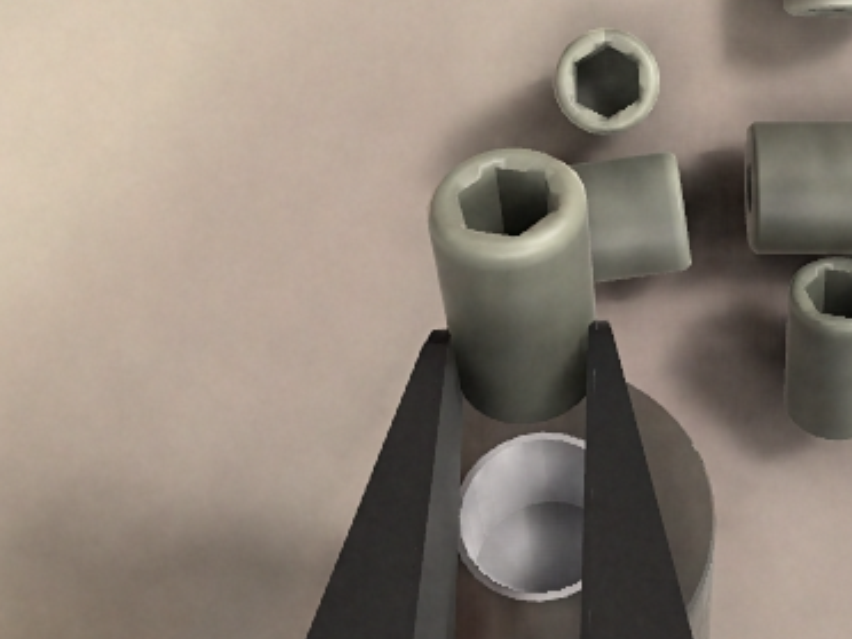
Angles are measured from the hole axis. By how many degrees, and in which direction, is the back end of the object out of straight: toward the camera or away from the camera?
5°, away from the camera

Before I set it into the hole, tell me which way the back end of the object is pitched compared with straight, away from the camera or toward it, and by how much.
Away from the camera by 5°

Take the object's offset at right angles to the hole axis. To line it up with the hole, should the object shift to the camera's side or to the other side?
the camera's side
